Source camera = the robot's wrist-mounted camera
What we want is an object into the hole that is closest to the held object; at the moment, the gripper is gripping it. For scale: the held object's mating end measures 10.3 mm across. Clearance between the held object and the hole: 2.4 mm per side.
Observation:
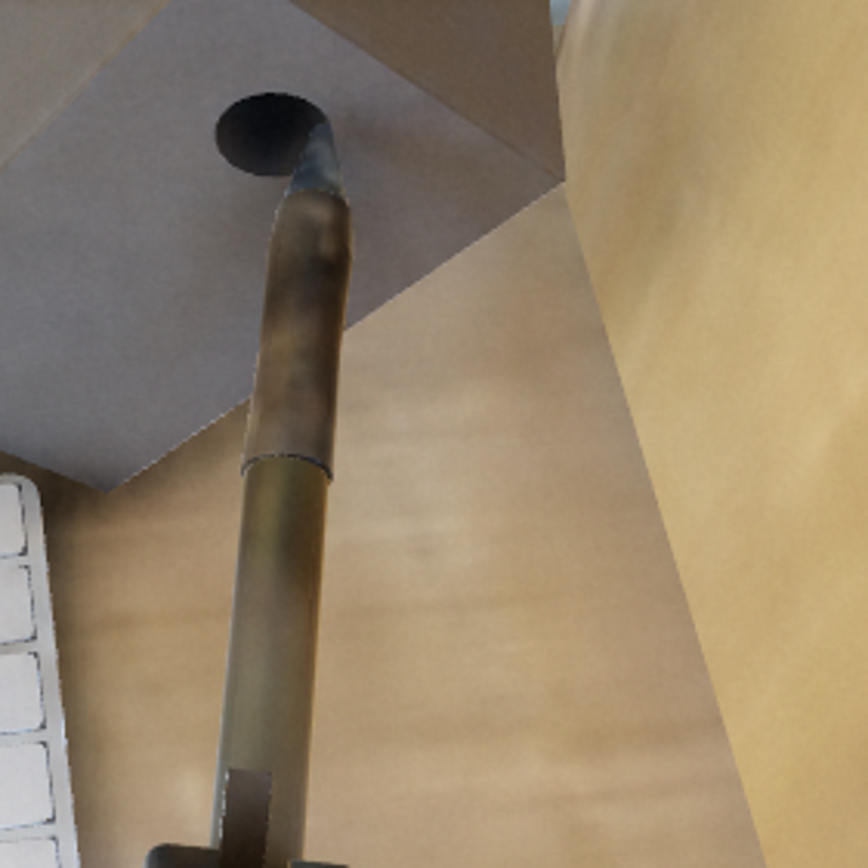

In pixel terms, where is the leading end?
(322, 129)
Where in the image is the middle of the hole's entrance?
(273, 136)
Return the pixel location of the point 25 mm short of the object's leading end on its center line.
(307, 294)
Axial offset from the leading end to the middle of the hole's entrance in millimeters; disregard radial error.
2.0 mm
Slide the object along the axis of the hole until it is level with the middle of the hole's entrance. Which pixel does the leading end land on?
(322, 116)
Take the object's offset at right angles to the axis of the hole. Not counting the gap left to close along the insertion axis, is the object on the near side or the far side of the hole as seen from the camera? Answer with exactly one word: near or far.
near
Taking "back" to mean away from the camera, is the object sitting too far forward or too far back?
too far forward
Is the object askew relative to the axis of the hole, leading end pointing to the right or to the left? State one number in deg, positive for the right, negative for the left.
4
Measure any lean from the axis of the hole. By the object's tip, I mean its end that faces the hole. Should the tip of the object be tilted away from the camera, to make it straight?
Yes
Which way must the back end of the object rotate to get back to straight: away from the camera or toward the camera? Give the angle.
Toward the camera, 2°
